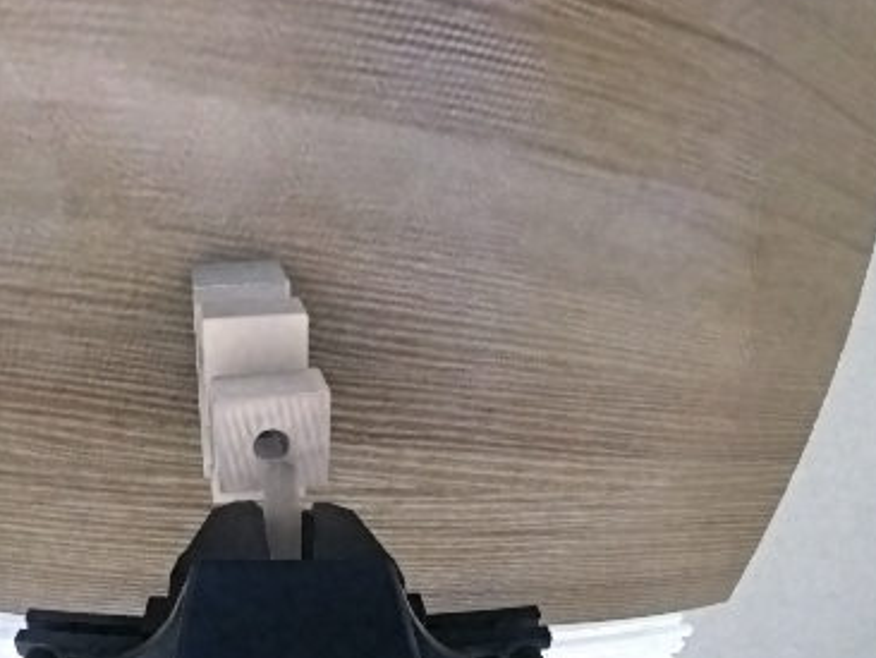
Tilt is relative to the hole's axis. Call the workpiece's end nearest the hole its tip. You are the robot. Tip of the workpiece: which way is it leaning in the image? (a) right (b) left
a
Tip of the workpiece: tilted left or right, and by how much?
Right by 7°
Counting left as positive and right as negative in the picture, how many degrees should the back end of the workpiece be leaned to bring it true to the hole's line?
-7°
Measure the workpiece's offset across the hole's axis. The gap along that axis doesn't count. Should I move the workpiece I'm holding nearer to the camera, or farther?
I should move it nearer.
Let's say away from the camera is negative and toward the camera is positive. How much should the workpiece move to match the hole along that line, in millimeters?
+9 mm
